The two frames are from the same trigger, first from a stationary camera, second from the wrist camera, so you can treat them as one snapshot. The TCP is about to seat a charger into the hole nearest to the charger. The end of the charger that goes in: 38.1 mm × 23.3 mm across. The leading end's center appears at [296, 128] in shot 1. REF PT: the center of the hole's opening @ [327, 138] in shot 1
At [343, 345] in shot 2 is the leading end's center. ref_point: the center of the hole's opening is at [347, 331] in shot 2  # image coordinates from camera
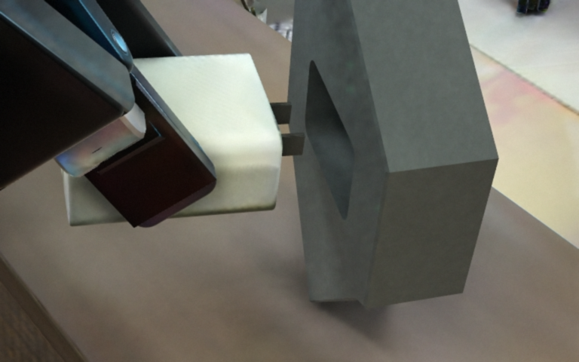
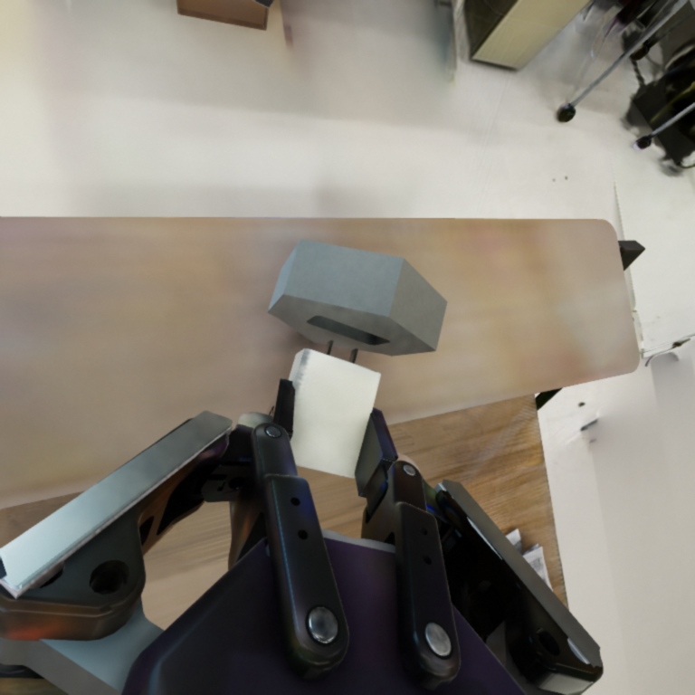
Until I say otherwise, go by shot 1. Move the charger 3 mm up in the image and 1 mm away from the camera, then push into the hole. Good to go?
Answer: No. That move goes the wrong way. Tilt the charger's tail end 3 degrees down in the image, pivoting on its leading end. Twist it 2 degrees clockwise, as seen from its tail end. Shift the charger 3 mm down in the image and 1 mm away from the camera. Then slide it straight in.
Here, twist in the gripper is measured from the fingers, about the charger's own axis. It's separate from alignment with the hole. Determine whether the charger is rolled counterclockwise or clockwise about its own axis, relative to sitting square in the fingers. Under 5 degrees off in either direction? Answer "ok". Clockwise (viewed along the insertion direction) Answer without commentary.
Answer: ok
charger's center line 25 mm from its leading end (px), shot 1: [196, 134]
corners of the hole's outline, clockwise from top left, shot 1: [310, 54], [356, 152], [345, 227], [304, 127]
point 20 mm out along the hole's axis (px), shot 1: [249, 148]
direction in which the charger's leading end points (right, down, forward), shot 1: [0.96, -0.08, 0.25]
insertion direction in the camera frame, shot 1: [0.97, -0.13, 0.22]
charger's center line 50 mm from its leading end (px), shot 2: [314, 451]
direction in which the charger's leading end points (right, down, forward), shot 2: [0.25, -0.94, 0.23]
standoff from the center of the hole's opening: 8 mm
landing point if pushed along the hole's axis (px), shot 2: [347, 329]
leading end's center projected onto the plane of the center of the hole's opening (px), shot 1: [327, 124]
